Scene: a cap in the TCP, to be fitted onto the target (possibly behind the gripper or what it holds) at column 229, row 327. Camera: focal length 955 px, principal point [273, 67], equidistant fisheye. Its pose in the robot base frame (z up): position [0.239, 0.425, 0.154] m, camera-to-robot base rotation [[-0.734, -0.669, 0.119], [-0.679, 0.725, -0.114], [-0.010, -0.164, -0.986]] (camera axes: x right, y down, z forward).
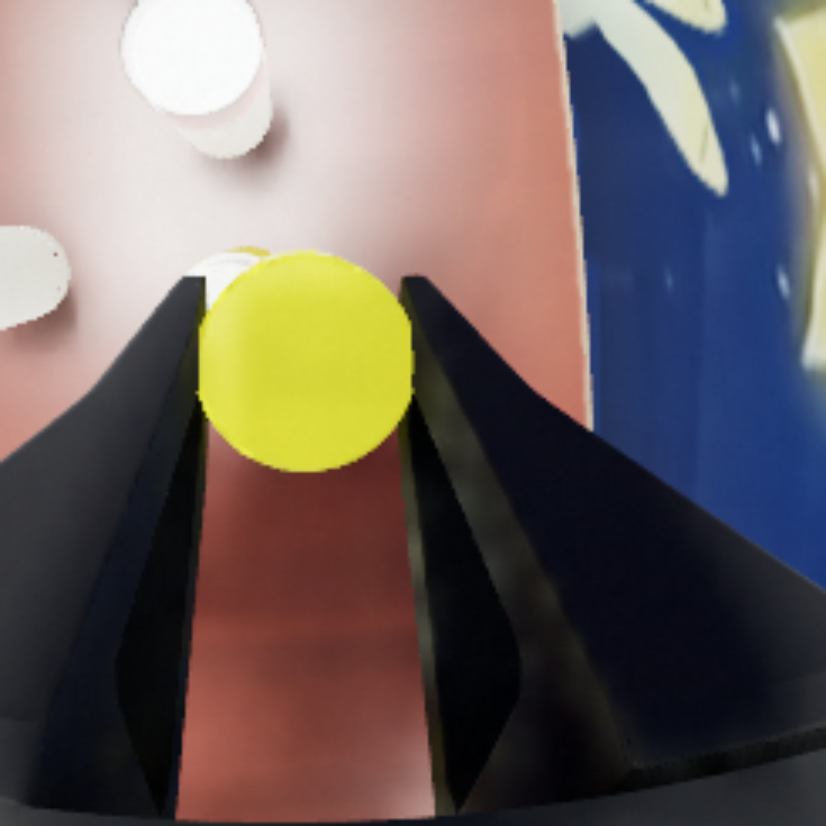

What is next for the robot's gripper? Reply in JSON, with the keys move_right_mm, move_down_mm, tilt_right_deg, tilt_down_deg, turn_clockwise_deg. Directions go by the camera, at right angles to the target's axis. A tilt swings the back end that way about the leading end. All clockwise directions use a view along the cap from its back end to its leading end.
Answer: {"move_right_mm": -11.7, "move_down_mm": 1.7, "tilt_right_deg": 0, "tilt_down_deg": 0, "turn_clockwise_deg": 0}
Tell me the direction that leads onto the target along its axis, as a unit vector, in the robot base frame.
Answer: [0.00, 0.00, -1.00]
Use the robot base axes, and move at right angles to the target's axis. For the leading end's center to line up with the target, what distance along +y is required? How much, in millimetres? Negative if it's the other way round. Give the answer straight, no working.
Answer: 9.1
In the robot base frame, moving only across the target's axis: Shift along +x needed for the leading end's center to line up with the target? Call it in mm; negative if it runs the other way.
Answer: 7.4
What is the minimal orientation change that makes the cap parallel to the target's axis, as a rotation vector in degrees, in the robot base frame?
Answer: [0, 0, 0]
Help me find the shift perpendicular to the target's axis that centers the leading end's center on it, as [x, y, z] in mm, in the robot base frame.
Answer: [7.4, 9.1, 0.0]
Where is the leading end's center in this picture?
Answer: [301, 340]
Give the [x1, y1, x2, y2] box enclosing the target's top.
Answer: [163, 262, 295, 391]
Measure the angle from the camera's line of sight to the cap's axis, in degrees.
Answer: 7 degrees
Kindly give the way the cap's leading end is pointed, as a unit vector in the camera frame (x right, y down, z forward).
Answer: [0.01, 0.17, 0.99]
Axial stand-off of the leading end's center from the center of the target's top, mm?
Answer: Hard to tell when looking along the axis: roughly 22 to 39 mm. A look from the side would settle it.
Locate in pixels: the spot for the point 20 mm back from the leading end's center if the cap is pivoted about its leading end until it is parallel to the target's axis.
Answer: [304, 360]
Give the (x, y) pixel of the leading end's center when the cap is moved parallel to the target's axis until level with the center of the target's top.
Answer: [297, 317]
